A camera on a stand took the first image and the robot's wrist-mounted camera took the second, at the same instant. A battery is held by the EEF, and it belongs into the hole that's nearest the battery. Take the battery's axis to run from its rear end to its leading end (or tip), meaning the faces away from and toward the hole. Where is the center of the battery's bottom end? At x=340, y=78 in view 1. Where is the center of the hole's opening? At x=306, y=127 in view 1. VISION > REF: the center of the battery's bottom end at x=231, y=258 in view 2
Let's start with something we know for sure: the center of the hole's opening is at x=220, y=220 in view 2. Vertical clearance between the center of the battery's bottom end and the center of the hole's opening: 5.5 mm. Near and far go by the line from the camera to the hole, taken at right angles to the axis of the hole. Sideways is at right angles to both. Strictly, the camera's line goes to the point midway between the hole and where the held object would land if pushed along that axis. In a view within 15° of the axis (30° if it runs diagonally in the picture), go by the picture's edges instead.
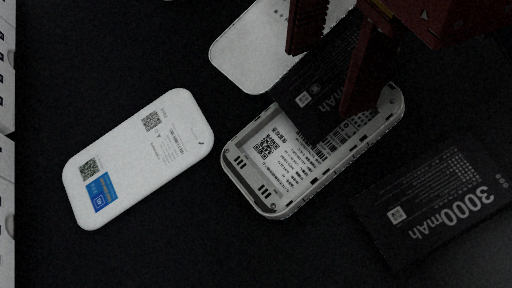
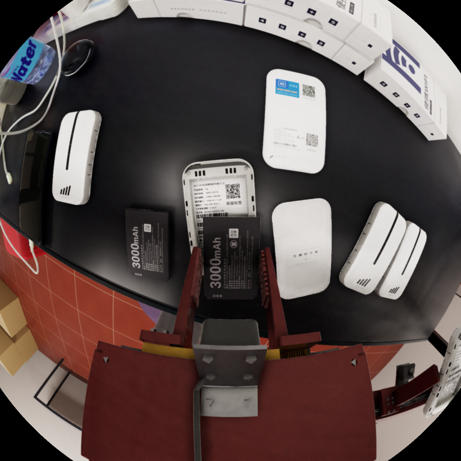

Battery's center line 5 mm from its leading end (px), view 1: x=337, y=74
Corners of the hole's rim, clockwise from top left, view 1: x=233, y=144, x=330, y=61, x=384, y=109, x=280, y=199
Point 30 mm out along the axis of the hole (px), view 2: x=218, y=229
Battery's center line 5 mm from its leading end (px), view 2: x=231, y=260
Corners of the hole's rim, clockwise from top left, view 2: x=188, y=179, x=246, y=174, x=251, y=260, x=198, y=263
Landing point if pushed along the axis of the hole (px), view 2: x=231, y=256
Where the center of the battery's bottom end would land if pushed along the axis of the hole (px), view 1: x=342, y=83
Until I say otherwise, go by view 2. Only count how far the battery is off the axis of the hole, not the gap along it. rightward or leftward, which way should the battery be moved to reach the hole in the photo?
leftward
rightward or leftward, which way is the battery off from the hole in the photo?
rightward
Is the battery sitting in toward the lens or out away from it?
out
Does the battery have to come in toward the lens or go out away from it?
in
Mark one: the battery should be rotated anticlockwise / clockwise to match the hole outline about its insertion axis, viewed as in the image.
anticlockwise
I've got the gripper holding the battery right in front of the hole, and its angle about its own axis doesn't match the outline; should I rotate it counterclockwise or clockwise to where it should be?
Rotate it 4.6° counterclockwise.
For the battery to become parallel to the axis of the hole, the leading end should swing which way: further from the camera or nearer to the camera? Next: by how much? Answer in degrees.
7.4 degrees nearer
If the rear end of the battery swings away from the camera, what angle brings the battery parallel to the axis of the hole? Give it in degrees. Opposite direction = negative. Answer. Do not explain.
7.4
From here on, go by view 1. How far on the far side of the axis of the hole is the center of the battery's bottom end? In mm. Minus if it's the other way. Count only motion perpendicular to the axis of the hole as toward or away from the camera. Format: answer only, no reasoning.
14.6
